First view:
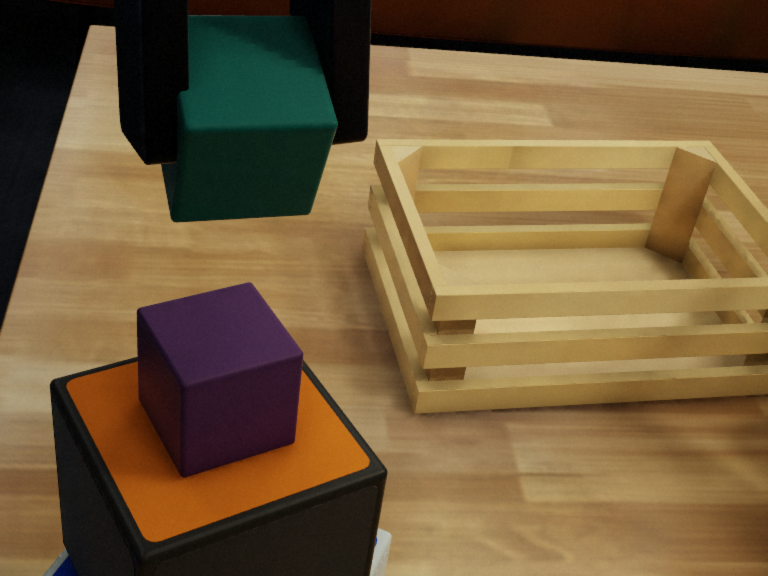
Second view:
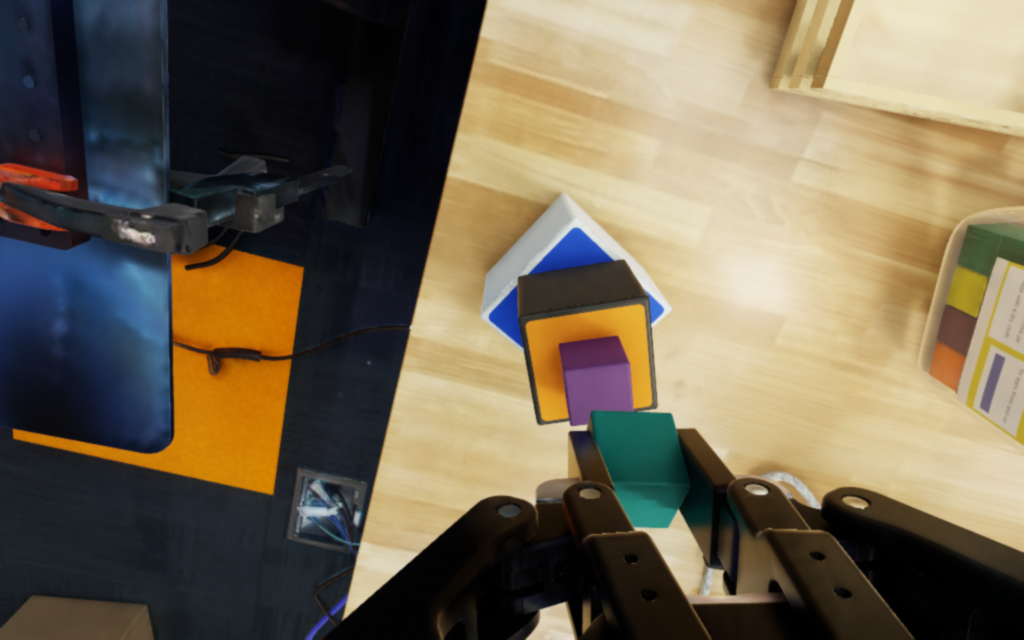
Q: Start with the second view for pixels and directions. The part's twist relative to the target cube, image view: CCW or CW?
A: CW
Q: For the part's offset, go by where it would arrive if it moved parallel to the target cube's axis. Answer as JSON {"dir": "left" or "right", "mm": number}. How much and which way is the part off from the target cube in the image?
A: {"dir": "right", "mm": 4.2}
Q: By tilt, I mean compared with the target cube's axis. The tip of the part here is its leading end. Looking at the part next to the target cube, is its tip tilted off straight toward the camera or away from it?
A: Its tip is tilted off toward the camera.
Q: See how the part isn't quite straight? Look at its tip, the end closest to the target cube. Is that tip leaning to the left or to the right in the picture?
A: Right
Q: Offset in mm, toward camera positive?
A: 4.8 mm
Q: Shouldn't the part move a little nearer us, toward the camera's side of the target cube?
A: No
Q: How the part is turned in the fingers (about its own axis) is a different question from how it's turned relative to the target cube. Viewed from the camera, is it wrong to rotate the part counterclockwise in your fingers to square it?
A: No
